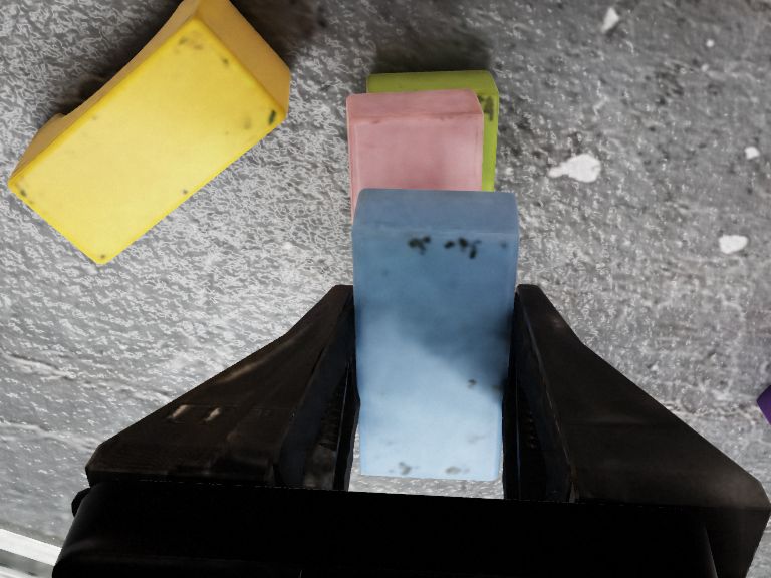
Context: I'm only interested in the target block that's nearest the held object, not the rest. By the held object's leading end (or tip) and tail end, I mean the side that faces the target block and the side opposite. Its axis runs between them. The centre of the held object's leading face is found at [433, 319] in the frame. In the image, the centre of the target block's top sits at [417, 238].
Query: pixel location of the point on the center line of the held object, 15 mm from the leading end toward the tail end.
[431, 367]

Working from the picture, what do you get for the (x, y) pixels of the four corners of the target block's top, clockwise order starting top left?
[347, 119], [485, 111], [477, 340], [359, 347]

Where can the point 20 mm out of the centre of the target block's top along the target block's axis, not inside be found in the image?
[426, 286]

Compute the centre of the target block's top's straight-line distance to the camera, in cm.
21.2 cm

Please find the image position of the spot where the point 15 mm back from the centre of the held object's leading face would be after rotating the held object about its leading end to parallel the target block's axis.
[443, 365]

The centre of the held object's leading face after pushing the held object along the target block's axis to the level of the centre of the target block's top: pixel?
[417, 238]

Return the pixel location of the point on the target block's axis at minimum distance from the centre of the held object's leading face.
[433, 320]

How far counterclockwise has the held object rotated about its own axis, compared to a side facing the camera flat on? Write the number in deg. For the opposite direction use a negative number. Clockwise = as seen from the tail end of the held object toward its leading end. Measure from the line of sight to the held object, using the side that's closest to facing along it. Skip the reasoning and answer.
1

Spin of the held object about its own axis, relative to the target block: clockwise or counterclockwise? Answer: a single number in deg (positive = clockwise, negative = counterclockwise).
1

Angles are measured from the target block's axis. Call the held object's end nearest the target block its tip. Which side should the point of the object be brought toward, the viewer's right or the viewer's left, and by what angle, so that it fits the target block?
The viewer's left, 9°

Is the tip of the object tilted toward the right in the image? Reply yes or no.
yes

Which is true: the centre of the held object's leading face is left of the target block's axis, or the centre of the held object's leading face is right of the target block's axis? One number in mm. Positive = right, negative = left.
0.1
